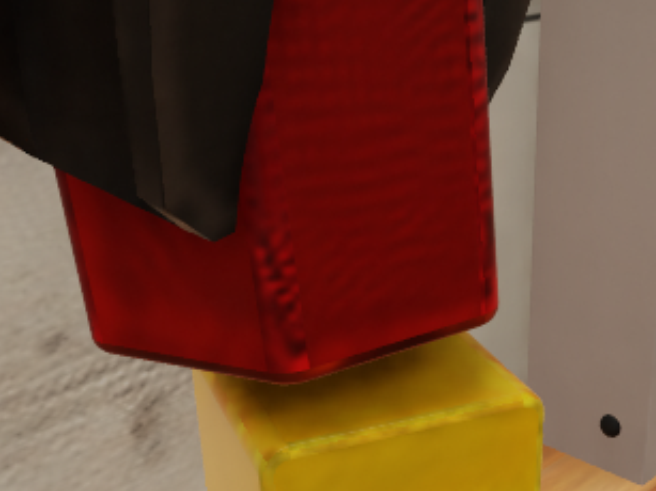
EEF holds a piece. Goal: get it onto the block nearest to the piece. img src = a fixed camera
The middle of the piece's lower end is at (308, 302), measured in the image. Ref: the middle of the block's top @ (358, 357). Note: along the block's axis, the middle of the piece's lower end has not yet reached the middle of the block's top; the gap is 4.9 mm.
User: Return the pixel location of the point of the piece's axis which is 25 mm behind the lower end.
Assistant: (275, 51)
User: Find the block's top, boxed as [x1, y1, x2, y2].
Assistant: [189, 286, 546, 453]
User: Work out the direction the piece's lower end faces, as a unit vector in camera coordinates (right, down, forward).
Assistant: [0.05, 0.90, 0.43]
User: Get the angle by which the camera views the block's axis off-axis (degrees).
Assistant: 64.0°
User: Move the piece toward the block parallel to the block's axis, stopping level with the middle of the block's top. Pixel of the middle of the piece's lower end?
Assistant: (310, 345)
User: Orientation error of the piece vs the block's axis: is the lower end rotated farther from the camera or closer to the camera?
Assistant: closer
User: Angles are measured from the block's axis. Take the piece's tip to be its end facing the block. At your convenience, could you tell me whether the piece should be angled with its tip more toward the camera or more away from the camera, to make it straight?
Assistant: Away
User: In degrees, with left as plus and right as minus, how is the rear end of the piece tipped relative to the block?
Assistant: +3.6°
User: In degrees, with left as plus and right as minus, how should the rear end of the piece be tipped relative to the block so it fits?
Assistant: -3.6°
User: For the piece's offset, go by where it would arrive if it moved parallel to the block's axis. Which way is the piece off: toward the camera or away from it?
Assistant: Away from the camera, 3.4 mm.
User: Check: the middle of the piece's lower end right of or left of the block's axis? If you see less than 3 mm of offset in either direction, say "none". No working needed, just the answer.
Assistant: left
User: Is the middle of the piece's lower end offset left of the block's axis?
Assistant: yes
